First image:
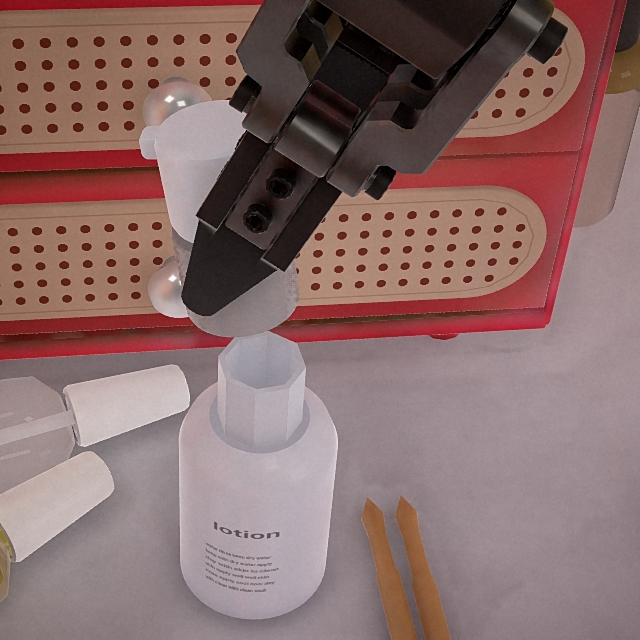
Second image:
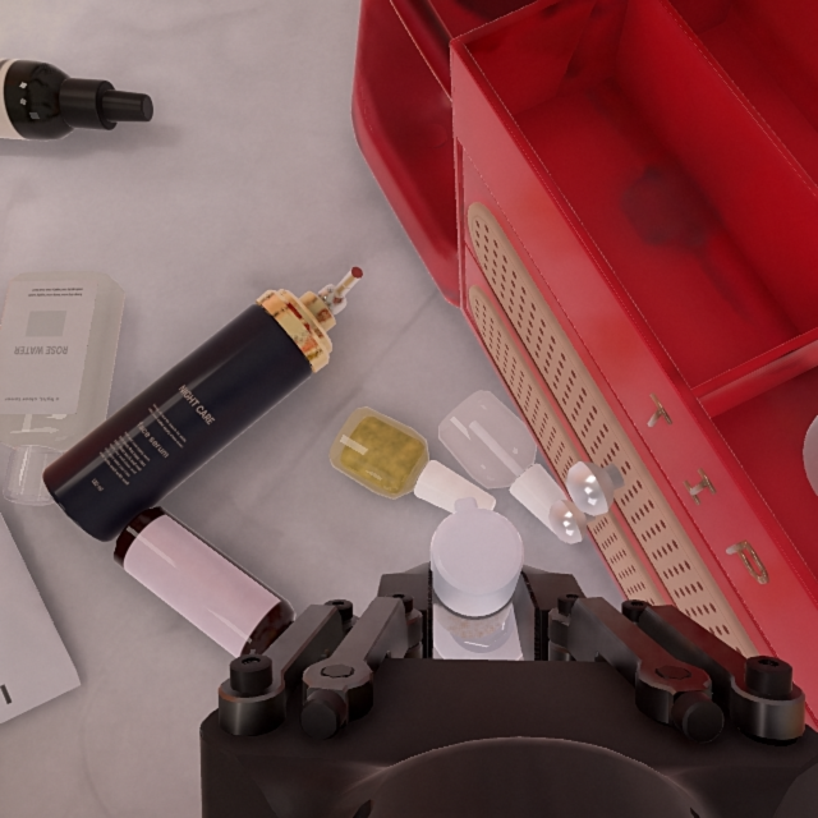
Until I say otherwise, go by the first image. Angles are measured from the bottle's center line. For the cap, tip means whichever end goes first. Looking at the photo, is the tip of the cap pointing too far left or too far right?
It's pointing too far right.
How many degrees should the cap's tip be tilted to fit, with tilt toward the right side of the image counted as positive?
-10°
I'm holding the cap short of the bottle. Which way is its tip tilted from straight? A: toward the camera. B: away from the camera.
A
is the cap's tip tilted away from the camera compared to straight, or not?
no
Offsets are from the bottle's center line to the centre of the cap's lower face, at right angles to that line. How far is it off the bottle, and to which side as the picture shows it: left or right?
4.6 mm to the left
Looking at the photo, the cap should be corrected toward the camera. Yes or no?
No
